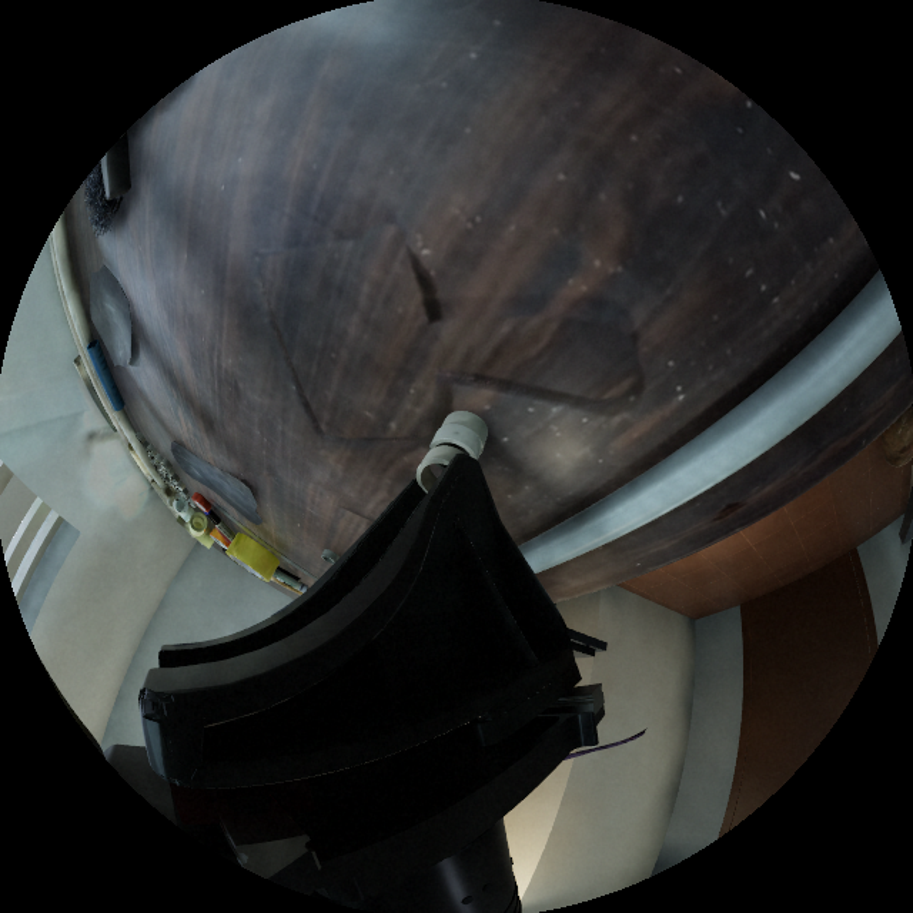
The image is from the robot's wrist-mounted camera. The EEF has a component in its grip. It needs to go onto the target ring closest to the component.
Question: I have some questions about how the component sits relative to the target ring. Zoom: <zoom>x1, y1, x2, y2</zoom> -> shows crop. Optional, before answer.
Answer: <zoom>380, 370, 530, 520</zoom>
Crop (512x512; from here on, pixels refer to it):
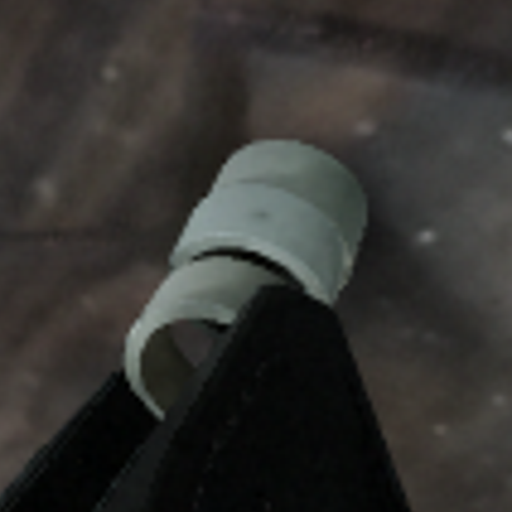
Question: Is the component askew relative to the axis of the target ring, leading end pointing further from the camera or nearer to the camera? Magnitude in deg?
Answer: 13 deg further
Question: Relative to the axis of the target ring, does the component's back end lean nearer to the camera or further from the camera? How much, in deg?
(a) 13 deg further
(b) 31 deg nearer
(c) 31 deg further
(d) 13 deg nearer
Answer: d
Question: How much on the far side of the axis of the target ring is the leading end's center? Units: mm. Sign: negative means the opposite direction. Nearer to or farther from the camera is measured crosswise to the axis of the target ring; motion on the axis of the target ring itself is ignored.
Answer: 2
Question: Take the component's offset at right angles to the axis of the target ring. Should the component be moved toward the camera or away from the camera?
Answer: toward the camera
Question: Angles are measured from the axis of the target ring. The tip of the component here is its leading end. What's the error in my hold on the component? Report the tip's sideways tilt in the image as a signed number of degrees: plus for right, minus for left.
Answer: 4°
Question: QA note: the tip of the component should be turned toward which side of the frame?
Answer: Left
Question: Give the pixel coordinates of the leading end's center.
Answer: (234, 330)
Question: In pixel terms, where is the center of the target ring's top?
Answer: (246, 298)
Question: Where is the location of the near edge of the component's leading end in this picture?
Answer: (262, 265)
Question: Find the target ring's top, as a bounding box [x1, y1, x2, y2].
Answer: [166, 234, 328, 355]
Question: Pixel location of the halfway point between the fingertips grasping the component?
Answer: (173, 325)
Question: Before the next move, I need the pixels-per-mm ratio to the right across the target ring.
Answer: 8.0
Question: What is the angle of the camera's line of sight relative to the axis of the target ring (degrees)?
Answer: 49
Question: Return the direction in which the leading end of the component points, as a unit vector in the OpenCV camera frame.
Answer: [0.27, -0.52, 0.81]
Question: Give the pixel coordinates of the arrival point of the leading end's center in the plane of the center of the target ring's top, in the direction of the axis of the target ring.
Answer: (243, 309)
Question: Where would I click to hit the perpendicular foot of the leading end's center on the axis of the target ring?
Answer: (237, 320)
